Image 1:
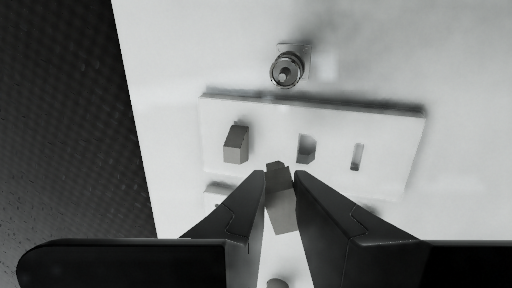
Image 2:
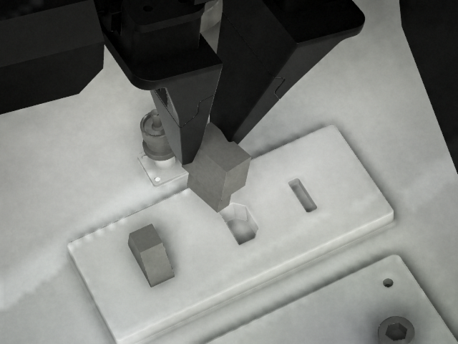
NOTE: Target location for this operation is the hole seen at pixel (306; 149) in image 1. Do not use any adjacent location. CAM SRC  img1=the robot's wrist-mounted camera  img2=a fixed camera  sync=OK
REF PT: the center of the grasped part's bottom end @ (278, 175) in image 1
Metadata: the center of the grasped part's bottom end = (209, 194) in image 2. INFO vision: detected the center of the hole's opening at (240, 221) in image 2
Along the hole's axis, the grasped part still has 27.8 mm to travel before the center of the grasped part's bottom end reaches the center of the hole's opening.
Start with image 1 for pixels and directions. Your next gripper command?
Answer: Swing the grasped part's back end 14° left, pivoting on its leading end. Move the grasped part 10.4 mm right and 2.7 mm closer to the camera. Then guide it straight in.
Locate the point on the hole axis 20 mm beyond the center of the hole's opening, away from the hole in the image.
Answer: (303, 168)
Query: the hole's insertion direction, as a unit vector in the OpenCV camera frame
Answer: [0.24, -0.43, 0.87]
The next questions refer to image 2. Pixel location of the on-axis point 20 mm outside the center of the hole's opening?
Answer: (235, 191)
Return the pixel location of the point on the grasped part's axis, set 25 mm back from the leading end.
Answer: (218, 148)
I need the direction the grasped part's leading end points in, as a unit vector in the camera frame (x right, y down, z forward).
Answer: [-0.13, 0.66, 0.74]
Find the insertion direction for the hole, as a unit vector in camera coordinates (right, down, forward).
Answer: [0.09, 0.58, 0.81]
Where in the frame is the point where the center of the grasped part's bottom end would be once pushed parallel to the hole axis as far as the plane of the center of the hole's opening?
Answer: (216, 235)
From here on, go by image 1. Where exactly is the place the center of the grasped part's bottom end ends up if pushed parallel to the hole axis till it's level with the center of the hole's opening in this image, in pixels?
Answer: (287, 149)
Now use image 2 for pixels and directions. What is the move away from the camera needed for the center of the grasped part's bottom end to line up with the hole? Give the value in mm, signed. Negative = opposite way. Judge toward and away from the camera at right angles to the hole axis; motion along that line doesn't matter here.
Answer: 4.7
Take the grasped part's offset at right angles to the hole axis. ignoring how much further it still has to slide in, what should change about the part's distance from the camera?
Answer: make it farther
